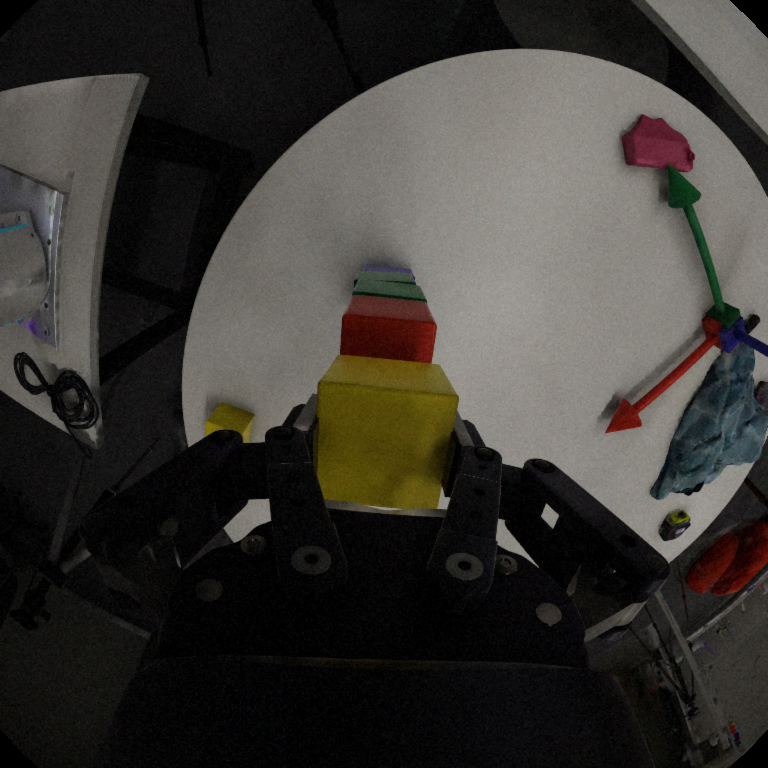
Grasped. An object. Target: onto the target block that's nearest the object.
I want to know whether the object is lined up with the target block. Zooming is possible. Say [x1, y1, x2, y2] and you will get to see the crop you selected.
[260, 250, 510, 500]
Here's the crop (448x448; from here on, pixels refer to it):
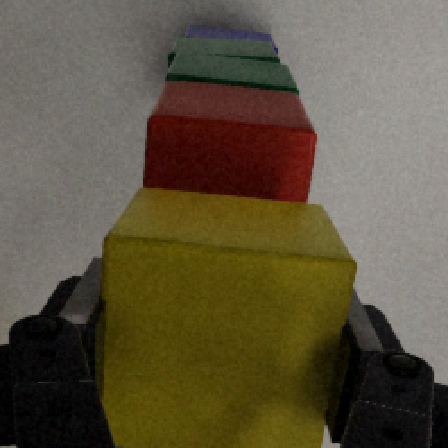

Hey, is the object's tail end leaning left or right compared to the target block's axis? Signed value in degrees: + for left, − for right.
0

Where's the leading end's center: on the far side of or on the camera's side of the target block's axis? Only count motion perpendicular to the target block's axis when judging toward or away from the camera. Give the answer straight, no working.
Far side

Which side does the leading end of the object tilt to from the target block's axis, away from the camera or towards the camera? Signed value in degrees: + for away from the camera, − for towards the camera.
+10

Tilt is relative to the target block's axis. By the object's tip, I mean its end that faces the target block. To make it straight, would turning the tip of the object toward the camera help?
Yes

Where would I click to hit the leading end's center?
x=221, y=283

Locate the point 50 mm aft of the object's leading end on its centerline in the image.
x=220, y=368

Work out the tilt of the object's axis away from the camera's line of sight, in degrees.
20°

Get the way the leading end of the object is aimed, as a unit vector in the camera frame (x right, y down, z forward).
[0.00, -0.28, 0.96]

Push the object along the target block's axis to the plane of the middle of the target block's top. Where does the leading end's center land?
x=222, y=240
